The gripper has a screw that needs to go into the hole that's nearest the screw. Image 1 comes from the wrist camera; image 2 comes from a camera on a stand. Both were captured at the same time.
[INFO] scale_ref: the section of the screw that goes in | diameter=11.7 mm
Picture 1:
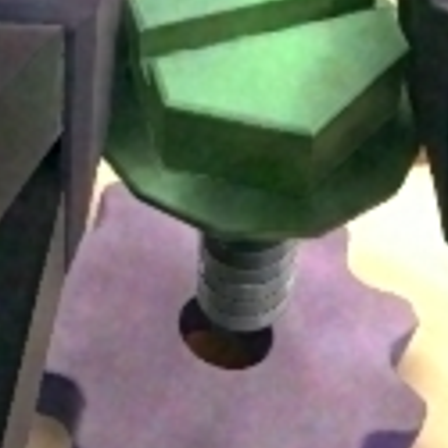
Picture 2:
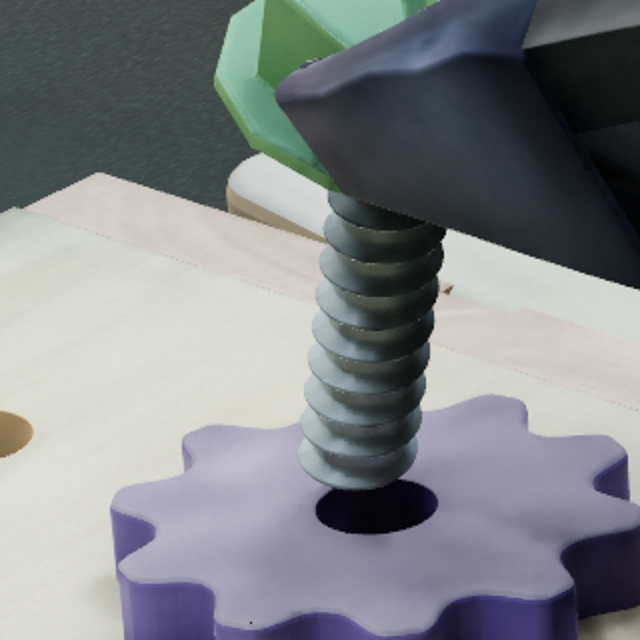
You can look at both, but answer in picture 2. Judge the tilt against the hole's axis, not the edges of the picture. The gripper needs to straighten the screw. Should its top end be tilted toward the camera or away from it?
away
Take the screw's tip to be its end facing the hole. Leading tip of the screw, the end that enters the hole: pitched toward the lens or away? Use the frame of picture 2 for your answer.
Away
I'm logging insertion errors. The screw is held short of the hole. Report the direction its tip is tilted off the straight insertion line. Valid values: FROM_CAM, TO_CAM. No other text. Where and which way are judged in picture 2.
FROM_CAM
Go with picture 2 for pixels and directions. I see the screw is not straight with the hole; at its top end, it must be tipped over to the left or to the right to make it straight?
It must be tipped to the left.
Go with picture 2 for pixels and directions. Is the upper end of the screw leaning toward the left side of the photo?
No
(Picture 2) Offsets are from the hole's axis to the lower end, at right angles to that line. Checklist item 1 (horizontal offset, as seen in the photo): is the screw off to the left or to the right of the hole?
Left
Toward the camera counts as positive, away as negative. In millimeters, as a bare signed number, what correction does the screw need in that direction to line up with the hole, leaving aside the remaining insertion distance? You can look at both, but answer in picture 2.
1.2
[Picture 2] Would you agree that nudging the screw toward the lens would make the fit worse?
No
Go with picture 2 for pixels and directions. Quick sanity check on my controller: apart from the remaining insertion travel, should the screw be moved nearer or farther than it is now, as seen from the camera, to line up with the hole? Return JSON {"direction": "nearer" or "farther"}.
{"direction": "nearer"}
